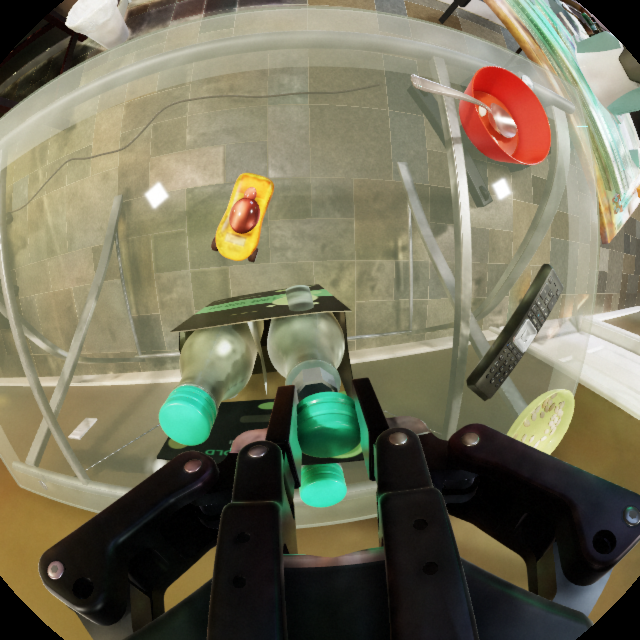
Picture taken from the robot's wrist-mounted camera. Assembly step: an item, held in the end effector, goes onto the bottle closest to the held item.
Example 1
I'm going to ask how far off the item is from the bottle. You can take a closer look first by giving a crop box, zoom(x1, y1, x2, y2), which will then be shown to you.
zoom(270, 340, 390, 460)
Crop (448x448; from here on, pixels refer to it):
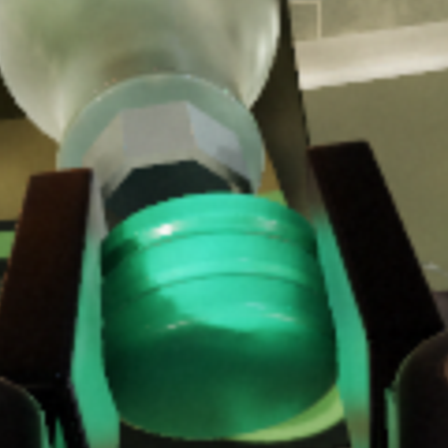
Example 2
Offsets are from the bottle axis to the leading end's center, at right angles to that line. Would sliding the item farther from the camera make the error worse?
Yes
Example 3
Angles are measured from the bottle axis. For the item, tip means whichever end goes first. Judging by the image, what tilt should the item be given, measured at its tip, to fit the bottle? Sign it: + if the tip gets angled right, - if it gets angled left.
-4°
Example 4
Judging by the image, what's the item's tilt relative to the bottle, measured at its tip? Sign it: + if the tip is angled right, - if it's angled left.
4°
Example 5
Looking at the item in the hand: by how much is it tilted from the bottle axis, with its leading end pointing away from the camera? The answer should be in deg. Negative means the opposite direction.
-19
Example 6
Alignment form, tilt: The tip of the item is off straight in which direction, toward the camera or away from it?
The tip is off straight by 19° toward the camera.
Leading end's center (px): [206, 265]
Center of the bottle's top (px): [173, 224]
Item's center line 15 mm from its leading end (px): [221, 382]
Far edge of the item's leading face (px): [221, 327]
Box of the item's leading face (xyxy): [89, 190, 321, 329]
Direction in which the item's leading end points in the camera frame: [-0.09, -0.57, 0.82]
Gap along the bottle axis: 6.0 mm
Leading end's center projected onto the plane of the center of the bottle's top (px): [200, 236]
